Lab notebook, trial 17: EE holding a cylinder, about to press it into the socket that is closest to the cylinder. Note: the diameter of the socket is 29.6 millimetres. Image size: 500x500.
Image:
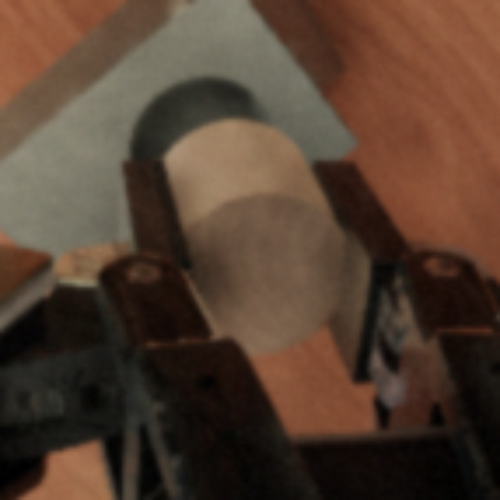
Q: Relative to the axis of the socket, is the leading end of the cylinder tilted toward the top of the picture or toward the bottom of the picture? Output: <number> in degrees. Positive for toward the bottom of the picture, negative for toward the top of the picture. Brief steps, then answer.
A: Leading end at (232,194)
20 mm back along its center line: (251,246)
If it were straight, that would be at (260,240)
The difference has a component of 5.5 px toward the bottom of the picture
At about 5.72 px/mm, that's 5.5 / 5.72 = 1.0 mm
Its tail end leans asin(1.0 / 20) = 3° that way, so its leading end points toward the top of the picture
Answer: -3
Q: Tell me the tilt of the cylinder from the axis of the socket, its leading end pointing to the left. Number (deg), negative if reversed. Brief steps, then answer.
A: Leading end at (232,194)
20 mm back along its center line: (251,246)
If it were straight, that would be at (260,240)
The difference has a component of 8.7 px to the left
At about 6.04 px/mm, that's 8.7 / 6.04 = 1.4 mm
Its tail end leans asin(1.4 / 20) = 4° that way, so its leading end points to the right
Answer: -4
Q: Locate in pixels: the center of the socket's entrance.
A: (203,148)
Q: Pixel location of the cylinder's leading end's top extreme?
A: (237,118)
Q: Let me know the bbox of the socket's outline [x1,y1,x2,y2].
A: [130, 77, 275, 216]
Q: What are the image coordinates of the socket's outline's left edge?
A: (129,150)
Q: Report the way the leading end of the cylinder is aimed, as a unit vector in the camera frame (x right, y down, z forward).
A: [-0.02, -0.42, 0.91]
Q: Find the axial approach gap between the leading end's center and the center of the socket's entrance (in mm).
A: 23.7 mm
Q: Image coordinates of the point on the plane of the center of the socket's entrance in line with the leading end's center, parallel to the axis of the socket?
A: (204,149)
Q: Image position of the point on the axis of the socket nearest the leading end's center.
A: (231,192)
